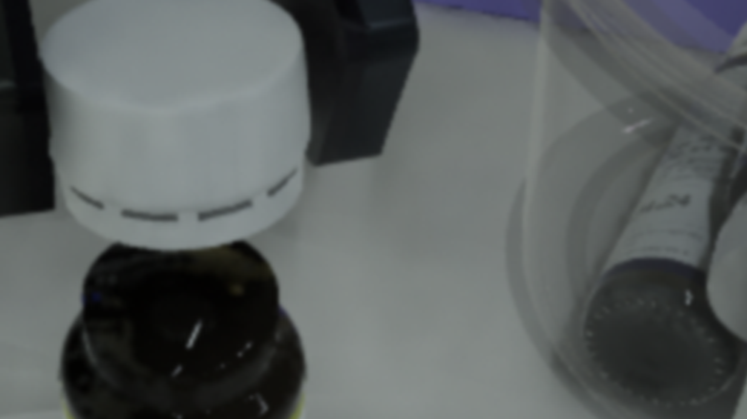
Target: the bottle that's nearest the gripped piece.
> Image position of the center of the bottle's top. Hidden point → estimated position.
(181, 292)

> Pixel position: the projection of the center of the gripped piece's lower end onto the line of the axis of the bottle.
(177, 184)

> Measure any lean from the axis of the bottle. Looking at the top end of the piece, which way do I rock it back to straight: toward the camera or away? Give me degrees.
Toward the camera, 10°

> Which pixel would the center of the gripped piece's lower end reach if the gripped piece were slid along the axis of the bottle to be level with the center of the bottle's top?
(186, 290)

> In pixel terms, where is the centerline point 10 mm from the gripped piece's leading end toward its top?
(174, 78)

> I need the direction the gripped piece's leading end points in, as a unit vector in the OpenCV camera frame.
[0.00, 0.75, 0.66]

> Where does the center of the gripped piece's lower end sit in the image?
(183, 181)

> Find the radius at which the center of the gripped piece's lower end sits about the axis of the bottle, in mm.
0.6 mm
